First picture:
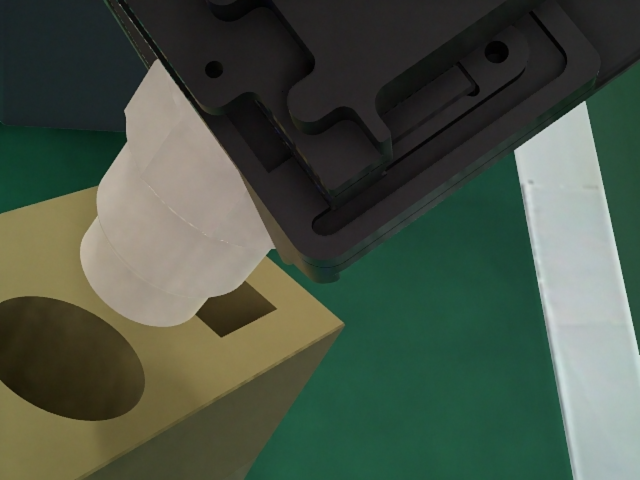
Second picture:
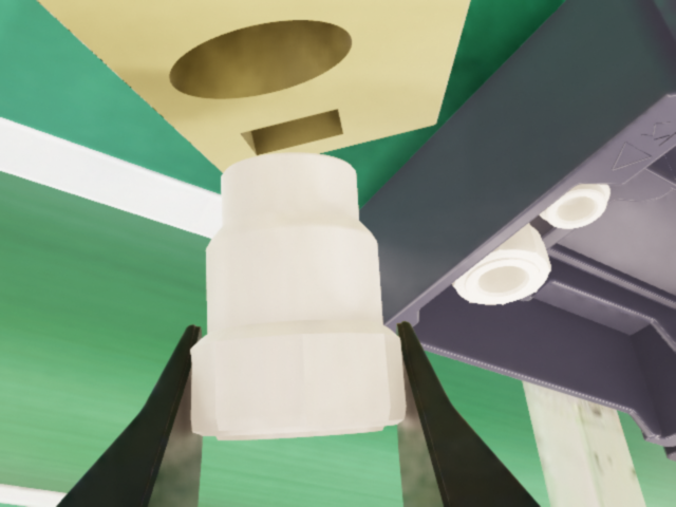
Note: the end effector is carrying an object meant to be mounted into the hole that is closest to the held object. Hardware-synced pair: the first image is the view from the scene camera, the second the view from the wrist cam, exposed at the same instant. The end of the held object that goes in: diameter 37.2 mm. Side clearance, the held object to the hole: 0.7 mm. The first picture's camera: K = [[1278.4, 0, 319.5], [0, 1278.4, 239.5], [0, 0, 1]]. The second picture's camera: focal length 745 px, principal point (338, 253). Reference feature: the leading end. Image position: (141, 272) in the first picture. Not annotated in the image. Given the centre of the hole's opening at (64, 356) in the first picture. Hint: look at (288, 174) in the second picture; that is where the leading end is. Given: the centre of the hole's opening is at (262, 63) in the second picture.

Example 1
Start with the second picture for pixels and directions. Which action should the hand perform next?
Tilt the object's back end 10° right and 6° to the far side, pivoting on its leading end. Shift the object 12.8 mm to the near side. Then push it straight in.
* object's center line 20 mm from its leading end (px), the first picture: (183, 217)
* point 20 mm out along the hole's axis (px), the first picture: (99, 289)
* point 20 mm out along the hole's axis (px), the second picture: (283, 154)
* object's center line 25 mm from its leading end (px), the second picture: (293, 285)
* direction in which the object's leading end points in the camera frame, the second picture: [-0.06, -0.98, 0.21]
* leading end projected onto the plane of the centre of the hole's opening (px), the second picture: (267, 83)
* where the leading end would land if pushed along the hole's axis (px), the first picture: (103, 342)
